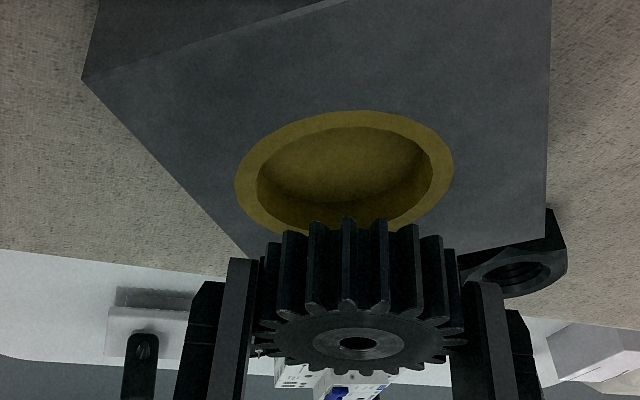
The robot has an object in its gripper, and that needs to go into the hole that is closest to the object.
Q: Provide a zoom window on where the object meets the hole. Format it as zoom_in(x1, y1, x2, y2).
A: zoom_in(160, 10, 550, 400)
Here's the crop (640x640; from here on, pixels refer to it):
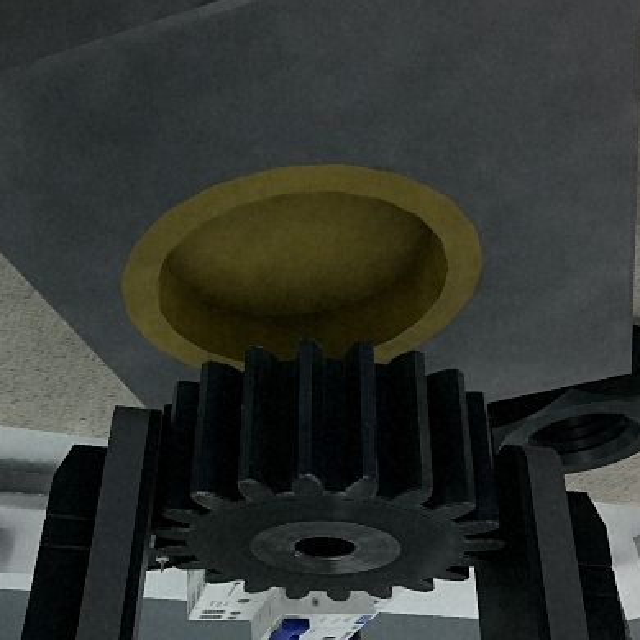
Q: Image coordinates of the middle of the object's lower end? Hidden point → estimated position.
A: (325, 423)
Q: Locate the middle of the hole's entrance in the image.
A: (302, 289)
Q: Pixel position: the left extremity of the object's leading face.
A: (166, 426)
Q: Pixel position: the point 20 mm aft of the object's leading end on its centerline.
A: (325, 548)
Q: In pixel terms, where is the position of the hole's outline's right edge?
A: (448, 271)
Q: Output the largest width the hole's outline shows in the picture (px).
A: 293 px
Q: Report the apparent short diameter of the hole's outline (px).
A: 171 px
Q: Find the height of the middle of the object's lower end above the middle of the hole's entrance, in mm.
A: 27.6 mm
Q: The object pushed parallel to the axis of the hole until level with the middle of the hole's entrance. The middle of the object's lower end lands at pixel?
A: (307, 281)
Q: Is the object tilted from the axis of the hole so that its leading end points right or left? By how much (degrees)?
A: Right, 6.4 degrees
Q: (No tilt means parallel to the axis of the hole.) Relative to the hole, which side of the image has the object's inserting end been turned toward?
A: Right
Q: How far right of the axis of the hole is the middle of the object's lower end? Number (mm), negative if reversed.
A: 1.1
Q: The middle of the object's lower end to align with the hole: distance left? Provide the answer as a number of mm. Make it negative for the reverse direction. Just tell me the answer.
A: 1.1
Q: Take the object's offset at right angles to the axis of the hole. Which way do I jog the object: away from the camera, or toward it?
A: away
